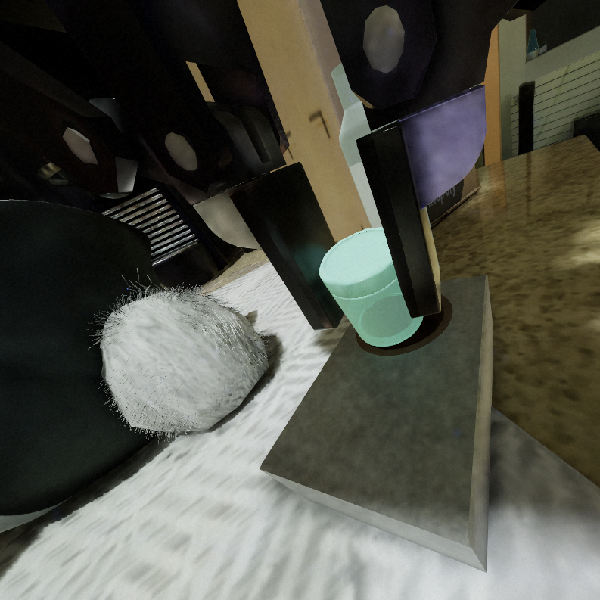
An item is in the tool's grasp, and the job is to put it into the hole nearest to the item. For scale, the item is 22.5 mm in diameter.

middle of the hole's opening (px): [401, 318]
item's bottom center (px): [389, 318]
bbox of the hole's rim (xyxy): [363, 294, 444, 349]
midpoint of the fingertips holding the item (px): [379, 301]
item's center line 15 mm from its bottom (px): [373, 284]
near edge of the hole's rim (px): [413, 344]
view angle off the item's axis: 45°
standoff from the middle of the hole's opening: 2.9 mm
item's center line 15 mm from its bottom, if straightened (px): [372, 278]
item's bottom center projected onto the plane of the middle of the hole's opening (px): [392, 324]
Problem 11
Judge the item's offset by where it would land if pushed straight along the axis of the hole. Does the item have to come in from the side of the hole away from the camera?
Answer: No
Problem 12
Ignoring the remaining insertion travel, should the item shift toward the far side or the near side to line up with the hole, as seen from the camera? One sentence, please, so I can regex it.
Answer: It should shift toward the far side.
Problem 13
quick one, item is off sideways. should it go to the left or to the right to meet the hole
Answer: to the right
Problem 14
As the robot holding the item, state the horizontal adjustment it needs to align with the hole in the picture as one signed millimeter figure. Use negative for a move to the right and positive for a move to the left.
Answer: -3.6 mm
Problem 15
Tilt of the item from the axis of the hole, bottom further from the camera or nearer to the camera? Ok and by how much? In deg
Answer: further, 12°
